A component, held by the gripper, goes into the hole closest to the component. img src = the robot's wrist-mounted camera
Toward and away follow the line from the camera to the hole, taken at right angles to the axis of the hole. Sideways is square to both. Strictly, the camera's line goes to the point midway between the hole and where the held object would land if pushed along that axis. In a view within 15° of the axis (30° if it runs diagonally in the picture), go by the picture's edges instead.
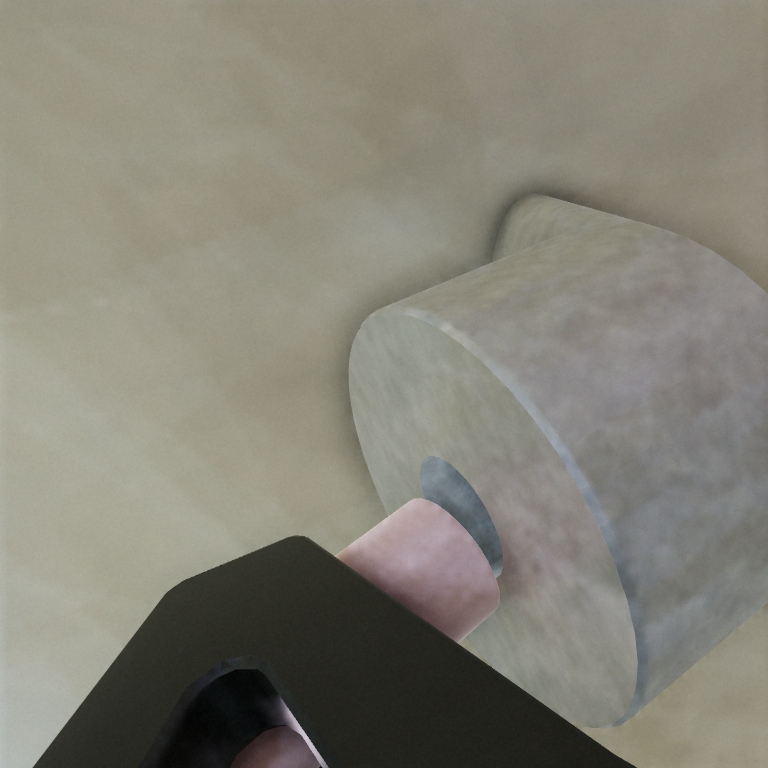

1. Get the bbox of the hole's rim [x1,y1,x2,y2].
[420, 456, 503, 578]

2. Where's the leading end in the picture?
x=454, y=551

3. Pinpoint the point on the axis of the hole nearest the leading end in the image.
x=439, y=528

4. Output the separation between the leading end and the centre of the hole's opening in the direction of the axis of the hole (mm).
2.5

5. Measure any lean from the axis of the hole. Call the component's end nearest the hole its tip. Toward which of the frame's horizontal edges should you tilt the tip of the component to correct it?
Toward the bottom edge

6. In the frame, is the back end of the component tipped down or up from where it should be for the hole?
down

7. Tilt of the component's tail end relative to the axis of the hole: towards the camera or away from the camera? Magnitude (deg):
0°

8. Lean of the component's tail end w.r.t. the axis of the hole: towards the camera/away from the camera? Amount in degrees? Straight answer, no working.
0°

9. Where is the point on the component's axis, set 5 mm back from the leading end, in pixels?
x=416, y=582

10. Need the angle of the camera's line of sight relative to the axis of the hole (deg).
68

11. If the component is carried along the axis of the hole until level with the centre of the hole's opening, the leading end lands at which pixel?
x=473, y=539

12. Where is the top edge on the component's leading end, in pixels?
x=414, y=497

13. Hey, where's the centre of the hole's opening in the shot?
x=458, y=517

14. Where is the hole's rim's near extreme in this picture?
x=481, y=501

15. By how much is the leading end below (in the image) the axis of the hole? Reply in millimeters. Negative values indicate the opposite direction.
2.7

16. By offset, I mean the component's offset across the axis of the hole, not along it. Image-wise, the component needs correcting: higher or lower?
Higher
